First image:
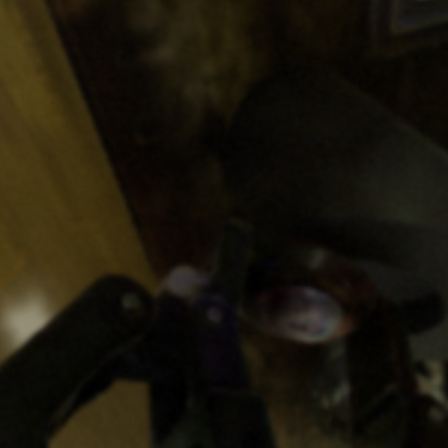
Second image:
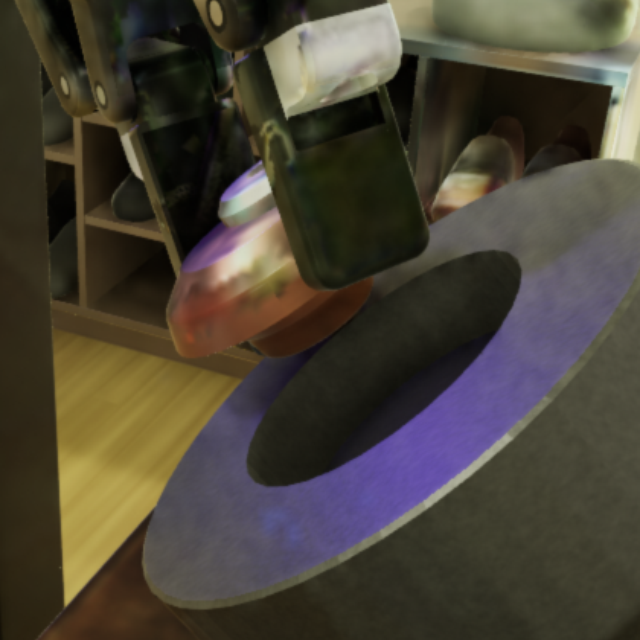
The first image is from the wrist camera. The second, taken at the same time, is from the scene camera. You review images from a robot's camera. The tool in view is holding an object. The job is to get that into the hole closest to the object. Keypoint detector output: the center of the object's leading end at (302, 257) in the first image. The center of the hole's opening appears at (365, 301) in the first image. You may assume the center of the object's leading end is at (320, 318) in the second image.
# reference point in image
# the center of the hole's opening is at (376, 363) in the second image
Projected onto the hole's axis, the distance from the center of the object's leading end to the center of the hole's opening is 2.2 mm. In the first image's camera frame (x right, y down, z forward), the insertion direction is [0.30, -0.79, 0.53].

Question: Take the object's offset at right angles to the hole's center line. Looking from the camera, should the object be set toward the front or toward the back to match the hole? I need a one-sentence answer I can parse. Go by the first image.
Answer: It should be set toward the back.
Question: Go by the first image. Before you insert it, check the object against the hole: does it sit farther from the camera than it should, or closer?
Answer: Closer
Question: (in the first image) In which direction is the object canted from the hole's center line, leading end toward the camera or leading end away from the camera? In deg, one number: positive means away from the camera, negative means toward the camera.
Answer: 1
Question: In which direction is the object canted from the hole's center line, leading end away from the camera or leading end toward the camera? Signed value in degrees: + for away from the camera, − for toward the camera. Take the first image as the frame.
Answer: 1
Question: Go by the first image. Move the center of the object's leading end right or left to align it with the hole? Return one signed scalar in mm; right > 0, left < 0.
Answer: 23.3
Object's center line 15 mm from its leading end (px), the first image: (295, 297)
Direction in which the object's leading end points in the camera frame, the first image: [0.23, -0.80, 0.56]
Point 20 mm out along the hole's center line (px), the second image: (295, 267)
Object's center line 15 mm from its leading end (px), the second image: (273, 253)
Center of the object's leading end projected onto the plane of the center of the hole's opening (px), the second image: (328, 327)
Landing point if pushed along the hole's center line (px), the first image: (304, 251)
